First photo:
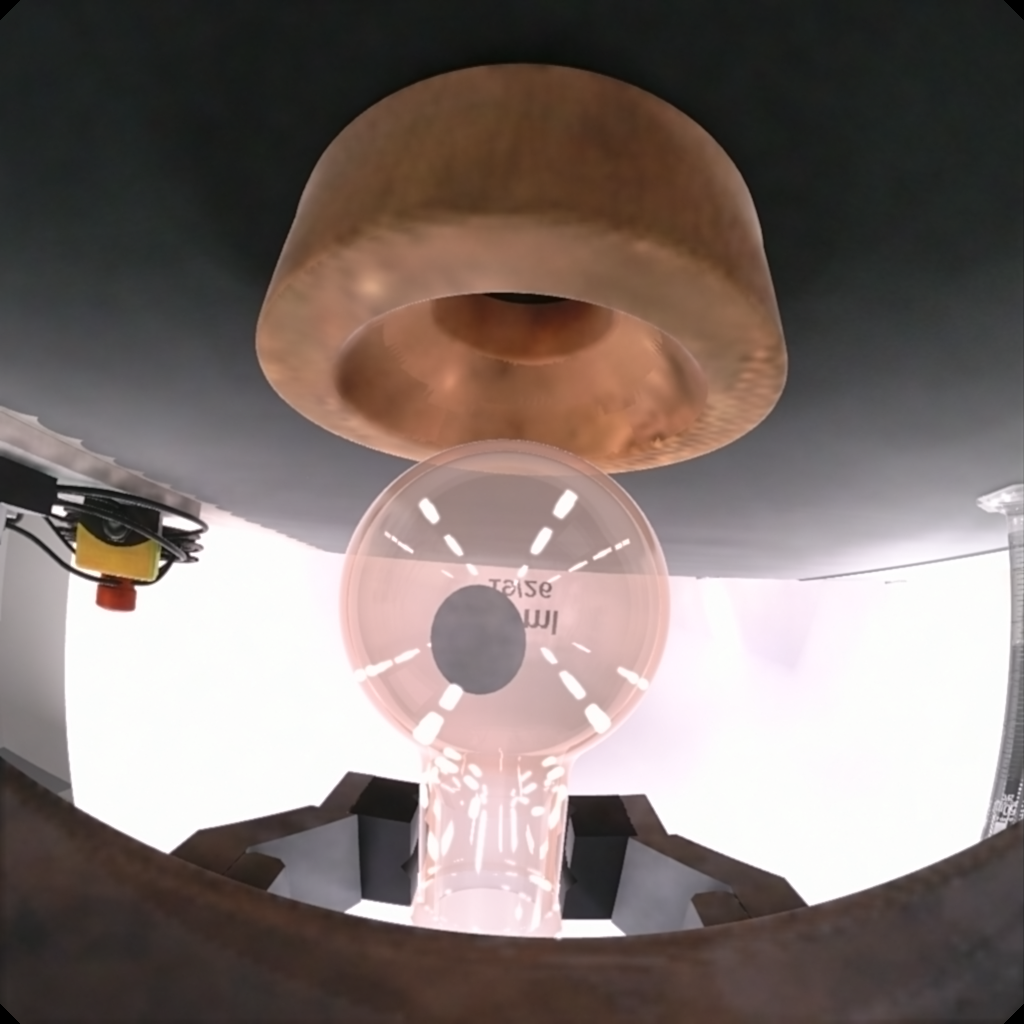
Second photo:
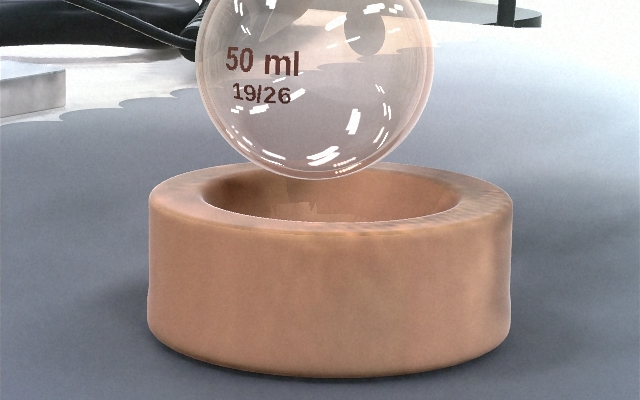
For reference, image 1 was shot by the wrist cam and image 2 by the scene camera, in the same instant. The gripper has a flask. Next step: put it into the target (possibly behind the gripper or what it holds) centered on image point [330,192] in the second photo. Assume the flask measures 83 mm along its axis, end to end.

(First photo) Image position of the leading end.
[513, 447]
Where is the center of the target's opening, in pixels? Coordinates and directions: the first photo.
[518, 406]
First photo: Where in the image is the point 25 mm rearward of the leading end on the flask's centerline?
[504, 604]
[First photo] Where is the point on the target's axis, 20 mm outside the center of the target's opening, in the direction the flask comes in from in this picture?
[509, 537]
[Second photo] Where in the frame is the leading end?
[314, 176]
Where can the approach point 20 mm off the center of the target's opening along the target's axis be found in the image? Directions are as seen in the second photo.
[332, 101]
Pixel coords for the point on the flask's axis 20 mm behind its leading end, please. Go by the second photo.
[314, 84]
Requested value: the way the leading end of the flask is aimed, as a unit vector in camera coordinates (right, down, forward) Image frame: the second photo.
[0.00, 0.97, 0.24]
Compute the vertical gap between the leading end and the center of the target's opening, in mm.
4.5
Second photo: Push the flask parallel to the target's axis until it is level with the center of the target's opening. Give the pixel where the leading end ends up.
[314, 197]
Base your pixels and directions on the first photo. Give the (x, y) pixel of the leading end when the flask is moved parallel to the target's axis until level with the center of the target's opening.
[515, 421]
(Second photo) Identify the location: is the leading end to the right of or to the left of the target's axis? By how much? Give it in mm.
3.6 mm left
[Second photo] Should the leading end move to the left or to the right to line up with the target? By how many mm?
3.6 mm right
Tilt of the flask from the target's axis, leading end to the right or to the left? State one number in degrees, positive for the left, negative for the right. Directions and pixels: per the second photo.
-1
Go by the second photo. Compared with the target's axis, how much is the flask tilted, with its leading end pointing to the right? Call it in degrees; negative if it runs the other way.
1
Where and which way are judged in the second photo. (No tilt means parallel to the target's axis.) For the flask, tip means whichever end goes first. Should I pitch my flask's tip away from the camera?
No.
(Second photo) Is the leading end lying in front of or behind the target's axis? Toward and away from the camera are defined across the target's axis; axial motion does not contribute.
In front
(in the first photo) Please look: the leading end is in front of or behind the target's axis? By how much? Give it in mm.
6.2 mm behind
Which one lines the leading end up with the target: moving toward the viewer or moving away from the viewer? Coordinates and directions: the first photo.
Toward
